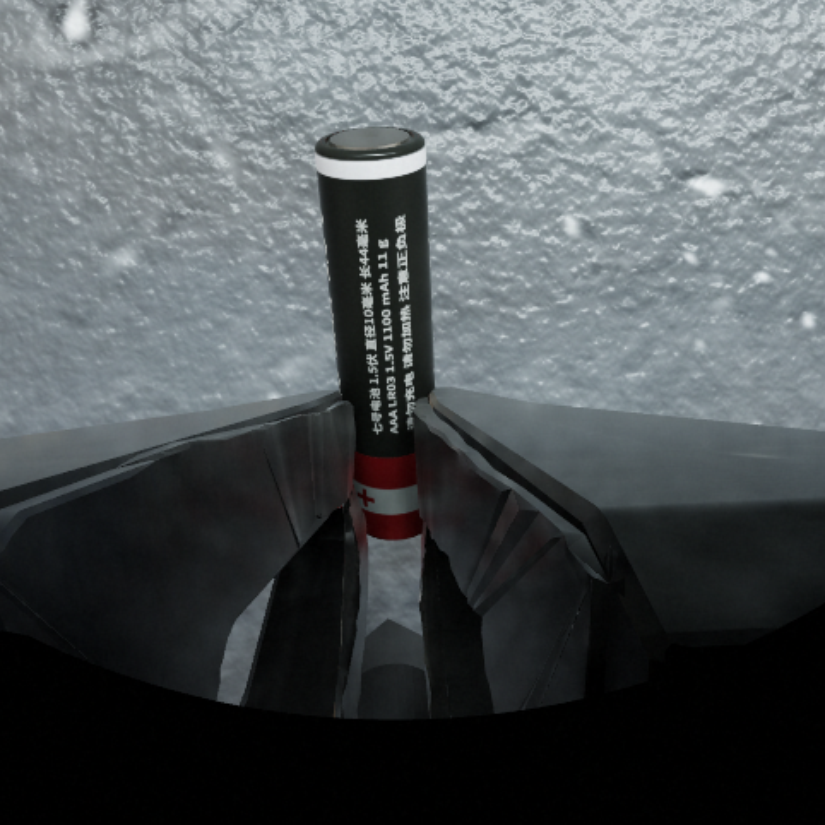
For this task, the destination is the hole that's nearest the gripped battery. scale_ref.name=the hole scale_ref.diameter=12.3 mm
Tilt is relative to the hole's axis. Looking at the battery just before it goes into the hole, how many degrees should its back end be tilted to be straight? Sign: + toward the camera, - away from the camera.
-7°
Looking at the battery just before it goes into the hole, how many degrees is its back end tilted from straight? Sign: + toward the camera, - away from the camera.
+7°
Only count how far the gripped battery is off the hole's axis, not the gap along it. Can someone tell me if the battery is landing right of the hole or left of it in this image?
It's landing right of it.
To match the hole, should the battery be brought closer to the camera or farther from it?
Farther
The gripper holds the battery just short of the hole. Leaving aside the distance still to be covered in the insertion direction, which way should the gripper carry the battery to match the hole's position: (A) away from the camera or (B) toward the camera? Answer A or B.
A
